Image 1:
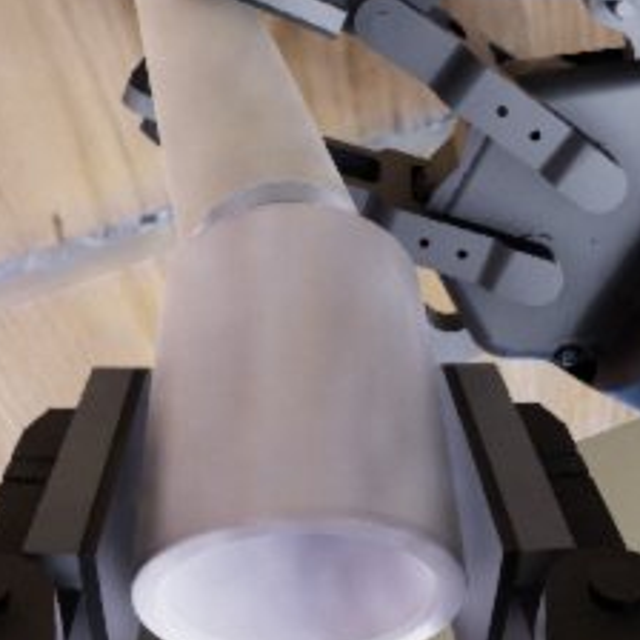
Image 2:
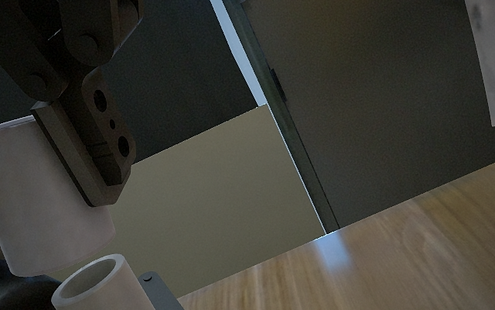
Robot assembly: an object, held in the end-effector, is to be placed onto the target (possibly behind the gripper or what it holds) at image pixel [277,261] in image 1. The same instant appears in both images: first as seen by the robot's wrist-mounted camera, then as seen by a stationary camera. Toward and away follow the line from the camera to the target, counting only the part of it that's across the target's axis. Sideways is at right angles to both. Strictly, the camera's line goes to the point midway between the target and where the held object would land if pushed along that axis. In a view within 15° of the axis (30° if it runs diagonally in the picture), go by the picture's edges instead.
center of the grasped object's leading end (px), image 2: (65, 250)
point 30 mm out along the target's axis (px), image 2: (41, 202)
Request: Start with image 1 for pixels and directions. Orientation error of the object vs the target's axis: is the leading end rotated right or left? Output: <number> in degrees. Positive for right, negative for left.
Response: +11
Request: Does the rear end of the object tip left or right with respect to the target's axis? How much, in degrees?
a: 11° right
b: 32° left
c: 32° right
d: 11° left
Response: d
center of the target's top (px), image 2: (88, 277)
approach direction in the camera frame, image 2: [0.42, 0.87, 0.26]
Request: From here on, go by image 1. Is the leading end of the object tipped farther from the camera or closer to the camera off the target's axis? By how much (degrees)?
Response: closer, 2°
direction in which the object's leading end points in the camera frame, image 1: [0.04, -0.68, 0.73]
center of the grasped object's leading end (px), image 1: (291, 303)
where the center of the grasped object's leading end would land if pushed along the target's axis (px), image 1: (273, 245)
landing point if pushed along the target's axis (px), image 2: (84, 282)
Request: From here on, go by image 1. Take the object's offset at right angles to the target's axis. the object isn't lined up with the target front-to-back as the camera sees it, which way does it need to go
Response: back, away from the camera
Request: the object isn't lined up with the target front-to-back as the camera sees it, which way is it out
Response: forward, toward the camera
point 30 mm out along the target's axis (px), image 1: (323, 410)
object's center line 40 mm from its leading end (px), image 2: (22, 133)
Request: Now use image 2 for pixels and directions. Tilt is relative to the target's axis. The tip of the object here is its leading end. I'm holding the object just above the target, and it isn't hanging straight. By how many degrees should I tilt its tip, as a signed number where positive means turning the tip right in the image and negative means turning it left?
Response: 10°
